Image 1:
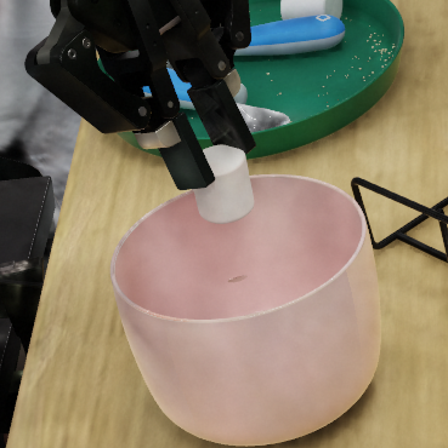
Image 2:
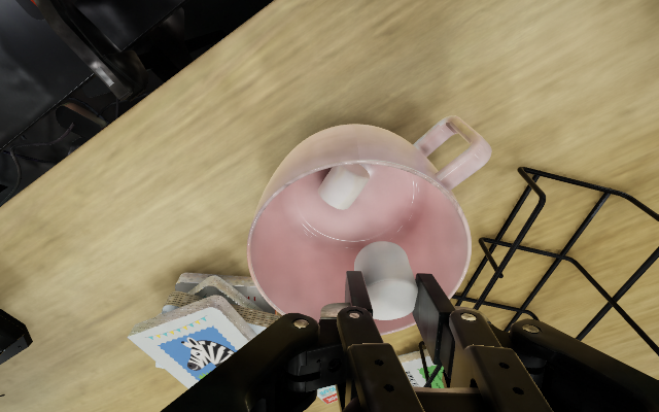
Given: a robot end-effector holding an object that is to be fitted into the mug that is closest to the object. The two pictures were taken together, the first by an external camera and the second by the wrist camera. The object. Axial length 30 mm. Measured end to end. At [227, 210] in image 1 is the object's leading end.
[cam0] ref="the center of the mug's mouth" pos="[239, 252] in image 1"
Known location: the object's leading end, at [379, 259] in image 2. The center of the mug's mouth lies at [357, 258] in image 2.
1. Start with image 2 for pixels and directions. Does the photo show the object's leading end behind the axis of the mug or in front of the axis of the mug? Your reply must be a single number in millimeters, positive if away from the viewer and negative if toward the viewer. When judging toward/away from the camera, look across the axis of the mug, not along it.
-9.8
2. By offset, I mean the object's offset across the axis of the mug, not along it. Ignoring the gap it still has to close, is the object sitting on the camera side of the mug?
Yes
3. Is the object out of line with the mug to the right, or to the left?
right
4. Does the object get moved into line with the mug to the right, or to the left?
left
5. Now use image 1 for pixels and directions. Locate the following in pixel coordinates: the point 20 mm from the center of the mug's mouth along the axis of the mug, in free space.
[231, 217]
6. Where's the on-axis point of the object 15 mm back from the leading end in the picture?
[221, 184]
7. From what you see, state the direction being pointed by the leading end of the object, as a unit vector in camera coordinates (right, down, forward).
[0.16, 0.83, 0.53]
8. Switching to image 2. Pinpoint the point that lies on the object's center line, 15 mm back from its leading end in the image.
[384, 279]
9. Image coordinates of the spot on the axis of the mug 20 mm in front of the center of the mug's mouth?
[359, 282]
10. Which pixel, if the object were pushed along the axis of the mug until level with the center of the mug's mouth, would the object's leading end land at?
[377, 242]
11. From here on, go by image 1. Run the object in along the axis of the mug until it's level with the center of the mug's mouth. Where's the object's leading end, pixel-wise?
[233, 236]
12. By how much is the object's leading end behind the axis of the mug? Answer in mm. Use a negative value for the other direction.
15.4
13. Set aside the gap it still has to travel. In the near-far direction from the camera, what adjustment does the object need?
Move it nearer the camera.
